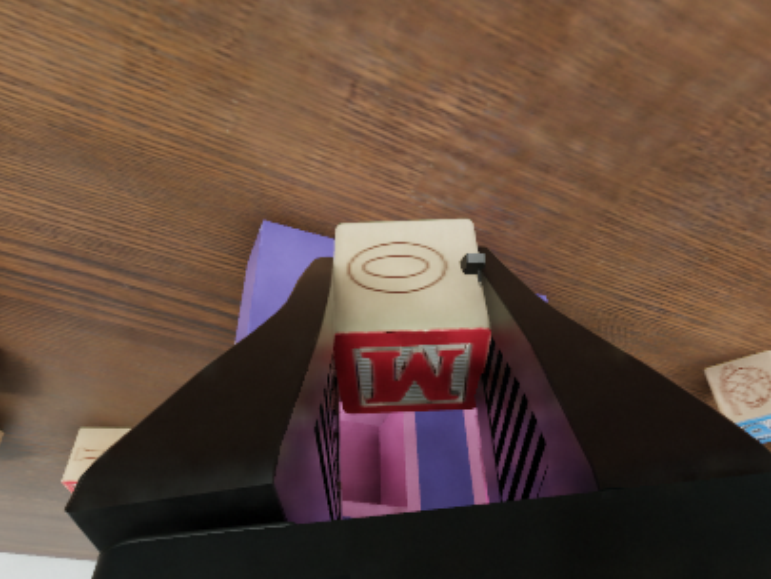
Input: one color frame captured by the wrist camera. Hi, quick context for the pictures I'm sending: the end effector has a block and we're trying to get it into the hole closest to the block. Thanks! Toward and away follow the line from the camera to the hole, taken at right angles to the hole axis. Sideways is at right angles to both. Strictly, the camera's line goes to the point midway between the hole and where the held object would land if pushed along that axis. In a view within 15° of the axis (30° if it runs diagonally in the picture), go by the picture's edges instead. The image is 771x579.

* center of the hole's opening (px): (352, 443)
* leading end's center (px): (408, 356)
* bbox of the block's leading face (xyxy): [343, 304, 478, 415]
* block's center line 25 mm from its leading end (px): (407, 286)
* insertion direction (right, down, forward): [-0.41, 0.58, 0.70]
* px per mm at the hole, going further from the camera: 3.2
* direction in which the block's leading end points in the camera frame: [0.02, 0.65, 0.76]
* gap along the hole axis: 37.5 mm
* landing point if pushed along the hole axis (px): (352, 423)
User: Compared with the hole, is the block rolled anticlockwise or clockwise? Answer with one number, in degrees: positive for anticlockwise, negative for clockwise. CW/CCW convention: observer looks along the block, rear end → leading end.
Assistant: -0.8
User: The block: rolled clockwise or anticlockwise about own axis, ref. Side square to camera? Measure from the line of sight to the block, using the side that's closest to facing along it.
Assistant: anticlockwise
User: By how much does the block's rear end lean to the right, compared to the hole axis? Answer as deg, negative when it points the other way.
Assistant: -21.2
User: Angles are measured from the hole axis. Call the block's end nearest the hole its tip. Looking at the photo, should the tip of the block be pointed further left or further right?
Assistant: It should be pointed further left.
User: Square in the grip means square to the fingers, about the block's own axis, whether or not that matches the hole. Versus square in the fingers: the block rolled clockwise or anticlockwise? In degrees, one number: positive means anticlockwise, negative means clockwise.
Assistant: 0.1
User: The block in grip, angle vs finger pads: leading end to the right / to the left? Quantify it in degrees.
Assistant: right, 0.2°
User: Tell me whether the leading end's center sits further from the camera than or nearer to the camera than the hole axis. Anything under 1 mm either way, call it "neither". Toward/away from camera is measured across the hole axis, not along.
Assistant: further
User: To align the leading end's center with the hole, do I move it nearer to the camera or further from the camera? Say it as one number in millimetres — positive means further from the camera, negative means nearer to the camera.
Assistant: -4.9
